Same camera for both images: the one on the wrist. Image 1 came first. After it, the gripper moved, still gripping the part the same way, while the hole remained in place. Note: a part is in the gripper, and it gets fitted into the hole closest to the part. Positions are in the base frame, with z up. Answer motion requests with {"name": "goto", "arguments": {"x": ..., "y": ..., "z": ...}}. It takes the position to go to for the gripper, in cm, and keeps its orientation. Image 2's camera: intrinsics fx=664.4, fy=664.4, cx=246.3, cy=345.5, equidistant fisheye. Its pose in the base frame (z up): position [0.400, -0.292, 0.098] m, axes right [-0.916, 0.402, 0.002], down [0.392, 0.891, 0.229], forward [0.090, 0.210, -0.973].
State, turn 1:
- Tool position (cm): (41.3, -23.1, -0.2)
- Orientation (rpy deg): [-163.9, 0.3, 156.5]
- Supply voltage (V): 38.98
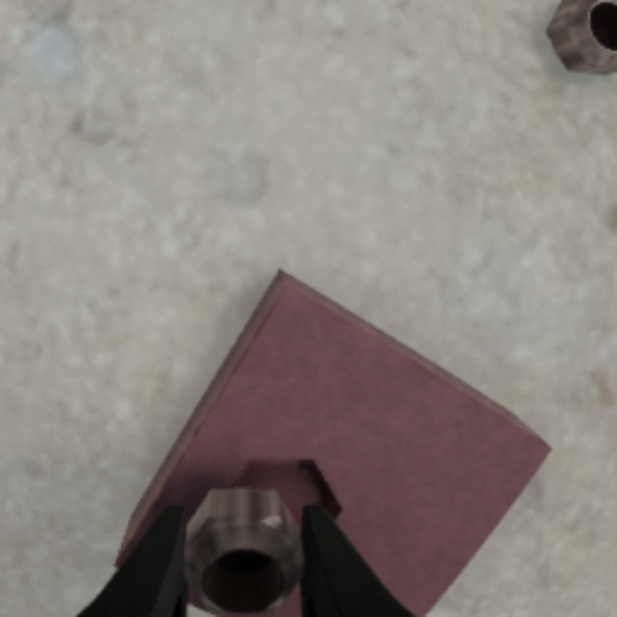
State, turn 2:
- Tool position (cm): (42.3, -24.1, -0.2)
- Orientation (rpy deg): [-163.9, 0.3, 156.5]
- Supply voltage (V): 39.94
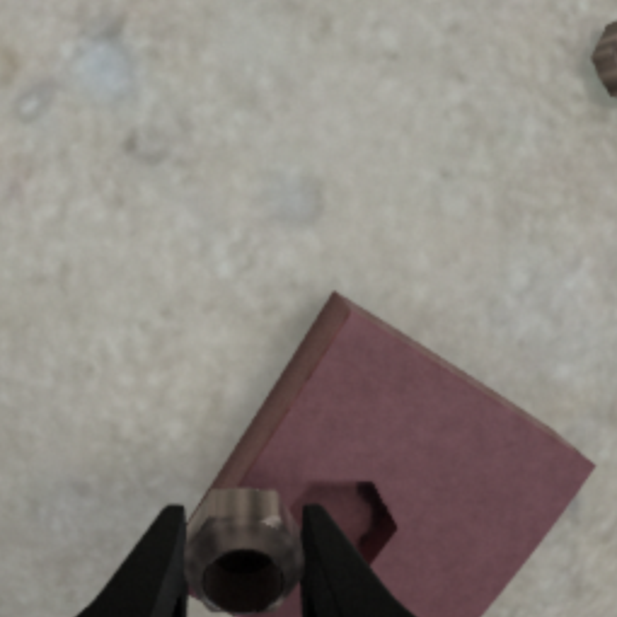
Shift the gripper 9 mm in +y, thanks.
{"name": "goto", "arguments": {"x": 42.3, "y": -23.2, "z": -0.2}}
